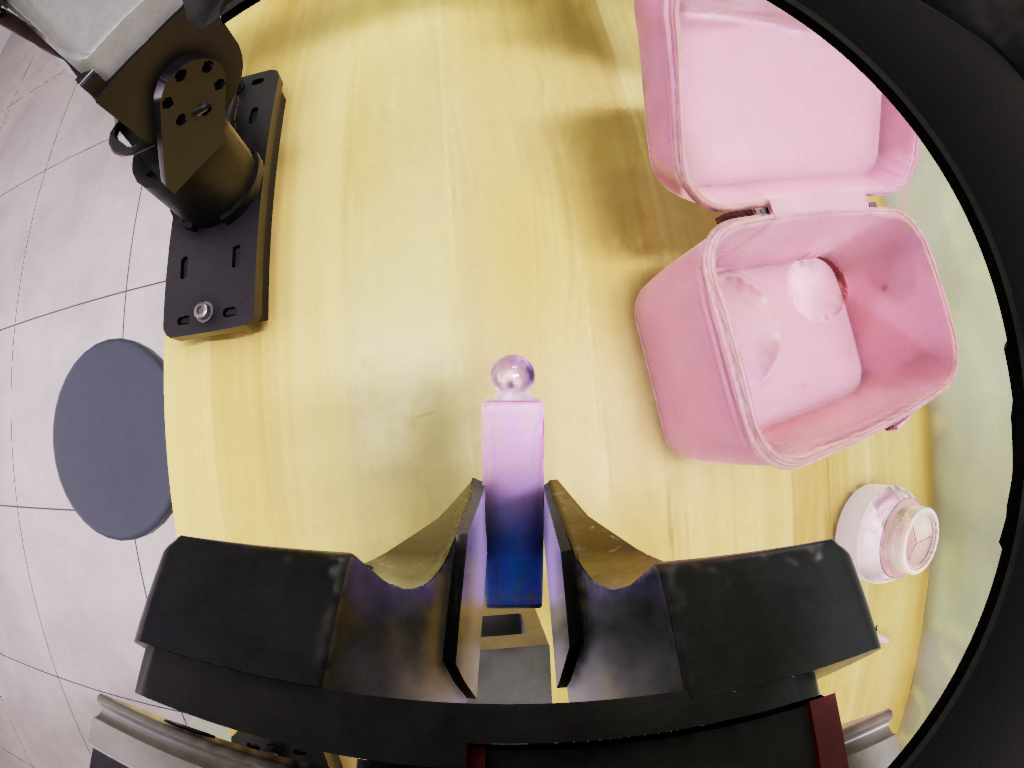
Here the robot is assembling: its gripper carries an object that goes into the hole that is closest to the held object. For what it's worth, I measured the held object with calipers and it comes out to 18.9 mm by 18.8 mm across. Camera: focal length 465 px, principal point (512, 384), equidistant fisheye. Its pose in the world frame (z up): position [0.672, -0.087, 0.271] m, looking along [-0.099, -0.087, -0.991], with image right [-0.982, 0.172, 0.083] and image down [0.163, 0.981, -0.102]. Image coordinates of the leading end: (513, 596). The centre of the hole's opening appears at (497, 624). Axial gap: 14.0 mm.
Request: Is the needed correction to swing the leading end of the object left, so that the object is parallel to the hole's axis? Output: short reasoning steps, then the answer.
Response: Leading end at (513, 596)
50 mm back along its center line: (513, 456)
If it were straight, that would be at (504, 454)
The difference has a component of 7.6 px right
At about 3.06 px/mm, that's 7.6 / 3.06 = 2.5 mm
Its rear end leans asin(2.5 / 50) = 3° that way, so its leading end points left
Answer: no

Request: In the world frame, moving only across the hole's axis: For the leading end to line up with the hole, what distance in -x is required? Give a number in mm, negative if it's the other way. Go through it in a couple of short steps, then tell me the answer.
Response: Move right ≈ -6.6 mm, along [-0.99, 0.11, 0.04]
Move away from the camera ≈ 7.1 mm, along [-0.04, 0.00, -1.00]
x: -6.6 × -0.99 + 7.1 × -0.04 = 6.2 mm
Answer: -6.2

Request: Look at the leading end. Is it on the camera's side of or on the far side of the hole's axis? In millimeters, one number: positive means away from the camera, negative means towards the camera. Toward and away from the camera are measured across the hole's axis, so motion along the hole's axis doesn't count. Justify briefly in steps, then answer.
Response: Leading end at (513, 596), hole at (497, 624)
Gap along the axis ≈ 14.0 mm
Pushed straight in, it lands at (516, 631)
Its miss has a component of 7.8 px towards the camera
Scale that way ≈ 1.1 px/mm
Offset = 7.8 / 1.1 = 7.1 mm
Answer: -7.1

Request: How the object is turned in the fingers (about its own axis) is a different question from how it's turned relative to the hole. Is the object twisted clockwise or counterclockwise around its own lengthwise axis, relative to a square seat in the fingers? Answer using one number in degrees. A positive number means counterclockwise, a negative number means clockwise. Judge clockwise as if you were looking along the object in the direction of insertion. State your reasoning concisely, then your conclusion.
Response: Across its leading end, its midline runs from (487, 596) to (540, 595)
Square in the fingers, that would run from (487, 596) to (540, 595)
So it's rolled about 0°
Answer: 0

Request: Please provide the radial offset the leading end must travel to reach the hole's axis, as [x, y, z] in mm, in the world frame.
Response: [6.2, -0.7, -7.3]

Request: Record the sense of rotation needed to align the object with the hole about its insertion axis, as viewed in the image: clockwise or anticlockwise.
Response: anticlockwise

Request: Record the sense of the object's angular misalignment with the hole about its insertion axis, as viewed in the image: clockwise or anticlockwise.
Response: clockwise

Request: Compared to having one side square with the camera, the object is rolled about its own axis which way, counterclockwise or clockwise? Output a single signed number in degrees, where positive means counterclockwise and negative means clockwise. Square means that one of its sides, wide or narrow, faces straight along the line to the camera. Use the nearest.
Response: 0

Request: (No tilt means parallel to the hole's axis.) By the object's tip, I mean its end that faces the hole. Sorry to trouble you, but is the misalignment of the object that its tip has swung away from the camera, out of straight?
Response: Yes

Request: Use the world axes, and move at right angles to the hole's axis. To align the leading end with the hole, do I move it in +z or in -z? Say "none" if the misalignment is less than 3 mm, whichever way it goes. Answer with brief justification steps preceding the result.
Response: Move right ≈ -6.6 mm, along [-0.99, 0.11, 0.04]
Move away from the camera ≈ 7.1 mm, along [-0.04, 0.00, -1.00]
z: -6.6 × 0.04 + 7.1 × -1.0 = -7.4 mm
Answer: -z
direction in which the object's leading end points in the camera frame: [0.01, 1.00, 0.04]
